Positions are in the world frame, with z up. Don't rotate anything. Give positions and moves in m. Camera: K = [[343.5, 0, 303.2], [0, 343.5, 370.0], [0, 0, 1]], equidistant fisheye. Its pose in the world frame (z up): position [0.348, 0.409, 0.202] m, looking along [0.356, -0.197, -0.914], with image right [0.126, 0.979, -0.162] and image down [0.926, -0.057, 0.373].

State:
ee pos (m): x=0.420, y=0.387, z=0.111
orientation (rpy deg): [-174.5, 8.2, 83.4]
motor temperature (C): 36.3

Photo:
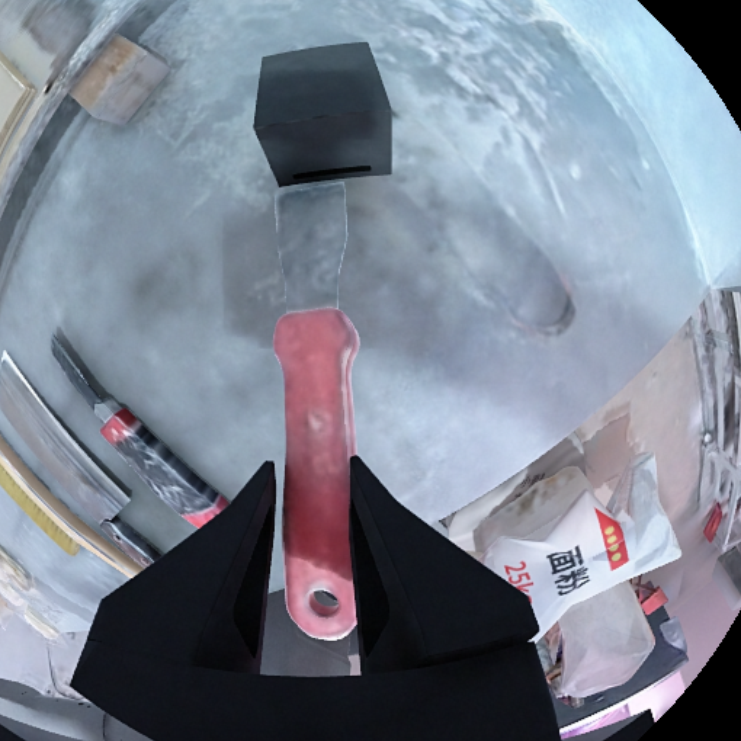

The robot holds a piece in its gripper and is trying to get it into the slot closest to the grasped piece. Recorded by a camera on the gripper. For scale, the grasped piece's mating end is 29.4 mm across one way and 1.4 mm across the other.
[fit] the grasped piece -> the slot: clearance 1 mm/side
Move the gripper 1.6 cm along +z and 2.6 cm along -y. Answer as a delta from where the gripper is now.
x=0.000, y=-0.026, z=0.016
